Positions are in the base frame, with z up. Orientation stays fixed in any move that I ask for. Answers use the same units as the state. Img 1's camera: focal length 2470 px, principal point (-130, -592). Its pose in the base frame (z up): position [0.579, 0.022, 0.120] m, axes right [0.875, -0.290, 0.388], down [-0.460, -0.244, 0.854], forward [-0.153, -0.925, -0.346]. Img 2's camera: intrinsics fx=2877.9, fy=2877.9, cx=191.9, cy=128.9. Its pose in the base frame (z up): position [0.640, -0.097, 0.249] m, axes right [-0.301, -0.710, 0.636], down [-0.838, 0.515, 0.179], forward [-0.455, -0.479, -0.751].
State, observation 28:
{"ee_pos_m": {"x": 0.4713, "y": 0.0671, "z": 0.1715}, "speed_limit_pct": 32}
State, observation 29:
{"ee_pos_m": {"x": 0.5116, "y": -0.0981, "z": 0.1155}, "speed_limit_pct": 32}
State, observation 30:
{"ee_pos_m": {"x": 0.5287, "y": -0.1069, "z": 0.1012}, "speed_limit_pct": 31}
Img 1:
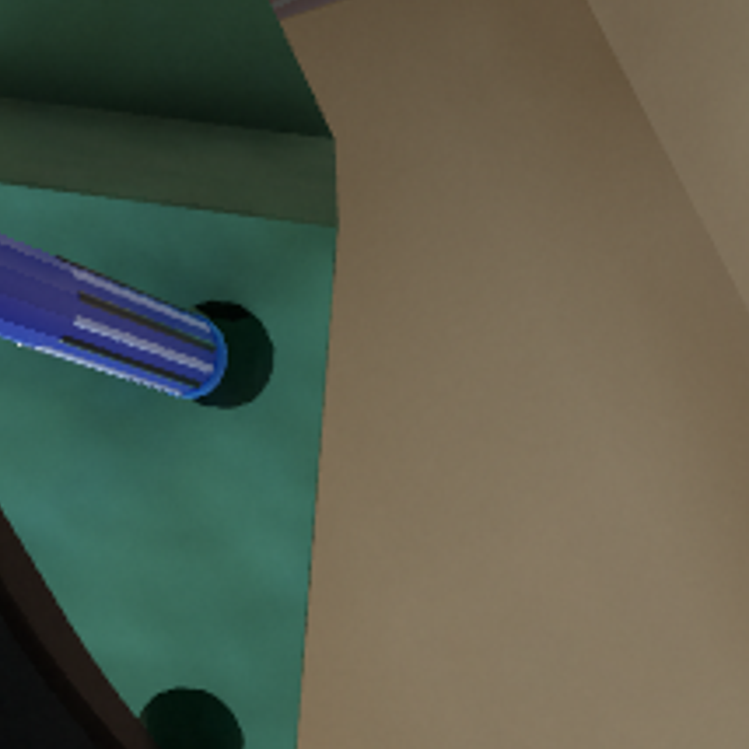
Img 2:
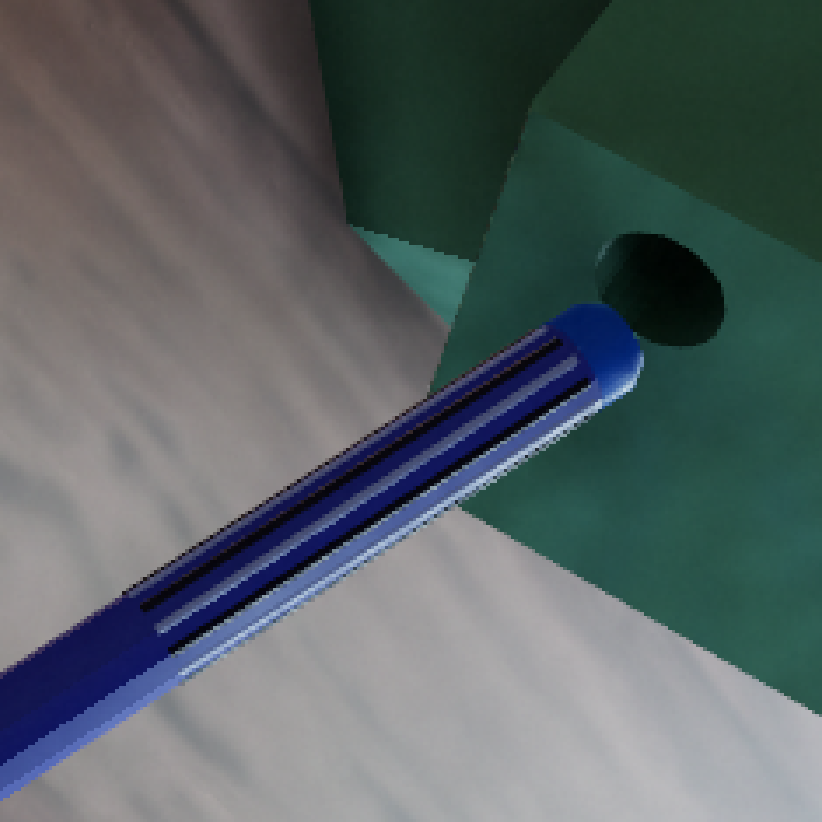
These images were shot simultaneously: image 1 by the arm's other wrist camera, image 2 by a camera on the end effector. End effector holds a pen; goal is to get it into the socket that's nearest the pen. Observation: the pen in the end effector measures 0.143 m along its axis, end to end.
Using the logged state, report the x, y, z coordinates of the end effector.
{"x": 0.5287, "y": -0.1069, "z": 0.1012}
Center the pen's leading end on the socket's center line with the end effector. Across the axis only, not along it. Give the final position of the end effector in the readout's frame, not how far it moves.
{"x": 0.5301, "y": -0.1074, "z": 0.1029}
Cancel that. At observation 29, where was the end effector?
{"x": 0.5116, "y": -0.0981, "z": 0.1155}
